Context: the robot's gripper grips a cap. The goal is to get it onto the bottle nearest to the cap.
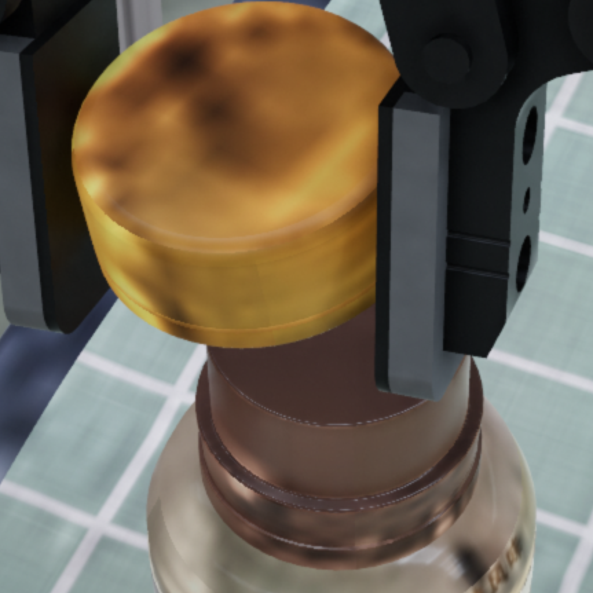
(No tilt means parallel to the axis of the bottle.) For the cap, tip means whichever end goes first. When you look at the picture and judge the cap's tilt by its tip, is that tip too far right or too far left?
The tip is too far right.

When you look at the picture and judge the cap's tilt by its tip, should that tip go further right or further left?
The tip should go further left.

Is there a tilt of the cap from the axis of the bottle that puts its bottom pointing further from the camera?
yes

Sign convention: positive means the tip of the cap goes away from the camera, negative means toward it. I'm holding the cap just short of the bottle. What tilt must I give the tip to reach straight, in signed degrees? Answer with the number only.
-4

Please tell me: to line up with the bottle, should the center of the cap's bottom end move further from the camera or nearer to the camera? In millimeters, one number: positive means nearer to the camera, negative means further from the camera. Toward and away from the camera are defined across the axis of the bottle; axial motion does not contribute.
-8.8
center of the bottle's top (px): (338, 320)
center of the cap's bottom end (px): (262, 212)
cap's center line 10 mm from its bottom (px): (249, 156)
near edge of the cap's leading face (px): (264, 348)
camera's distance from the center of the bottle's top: 29.0 cm
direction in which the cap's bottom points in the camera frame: [0.11, 0.65, 0.75]
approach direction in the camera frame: [-0.01, 0.71, 0.70]
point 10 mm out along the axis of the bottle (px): (338, 268)
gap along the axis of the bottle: 29.5 mm
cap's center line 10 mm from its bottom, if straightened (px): (260, 151)
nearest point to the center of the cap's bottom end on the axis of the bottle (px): (338, 157)
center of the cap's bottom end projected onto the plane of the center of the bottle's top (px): (268, 374)
